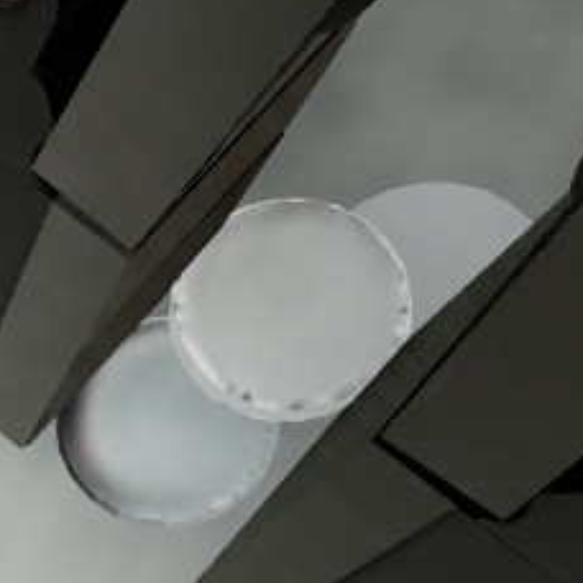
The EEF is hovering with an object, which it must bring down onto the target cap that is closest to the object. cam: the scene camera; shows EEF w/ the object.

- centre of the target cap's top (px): (165, 419)
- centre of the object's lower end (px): (285, 312)
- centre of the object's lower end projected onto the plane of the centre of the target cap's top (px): (282, 322)
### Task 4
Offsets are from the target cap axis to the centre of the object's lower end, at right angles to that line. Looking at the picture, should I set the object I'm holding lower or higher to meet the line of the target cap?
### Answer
lower
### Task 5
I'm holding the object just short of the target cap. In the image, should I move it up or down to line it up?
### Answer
down
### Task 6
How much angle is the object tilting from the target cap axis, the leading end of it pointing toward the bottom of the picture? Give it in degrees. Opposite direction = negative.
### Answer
1.1
